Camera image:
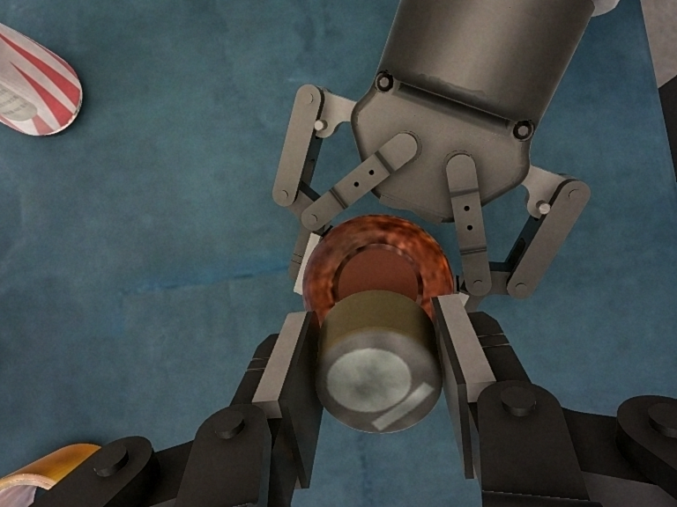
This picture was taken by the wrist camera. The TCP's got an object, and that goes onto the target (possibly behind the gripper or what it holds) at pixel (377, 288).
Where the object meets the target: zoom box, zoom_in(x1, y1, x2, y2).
zoom_in(260, 230, 510, 480)
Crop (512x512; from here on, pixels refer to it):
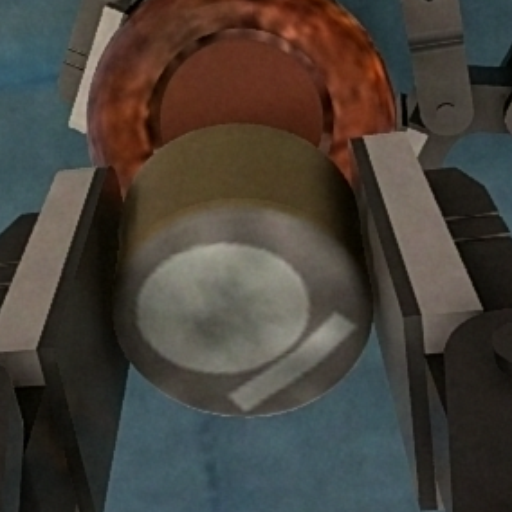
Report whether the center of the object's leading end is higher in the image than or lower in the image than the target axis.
Lower
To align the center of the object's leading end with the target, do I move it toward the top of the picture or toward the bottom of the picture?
Up
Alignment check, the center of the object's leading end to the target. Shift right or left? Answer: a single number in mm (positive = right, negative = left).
+1
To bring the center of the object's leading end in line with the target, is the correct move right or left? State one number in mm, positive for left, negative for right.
-1
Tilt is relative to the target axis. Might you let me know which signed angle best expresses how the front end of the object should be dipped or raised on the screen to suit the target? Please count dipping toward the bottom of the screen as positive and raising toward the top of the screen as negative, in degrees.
+27°
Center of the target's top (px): x=240, y=119
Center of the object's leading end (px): x=239, y=229
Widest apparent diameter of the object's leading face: 239 px
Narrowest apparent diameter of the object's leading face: 203 px
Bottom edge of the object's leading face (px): x=239, y=326
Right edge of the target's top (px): x=323, y=119
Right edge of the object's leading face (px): x=360, y=230
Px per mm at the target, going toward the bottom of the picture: 6.5
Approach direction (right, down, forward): [0.08, 0.09, 0.99]
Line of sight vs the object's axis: 33°
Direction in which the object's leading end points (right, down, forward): [0.07, -0.37, 0.93]
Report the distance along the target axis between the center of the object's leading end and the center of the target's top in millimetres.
Hard to tell when looking along the axis: probably 12 to 26 mm. A look from the side would settle it.
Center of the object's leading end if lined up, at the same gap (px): x=242, y=118
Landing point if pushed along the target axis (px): x=238, y=213
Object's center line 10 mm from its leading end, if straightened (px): x=240, y=239
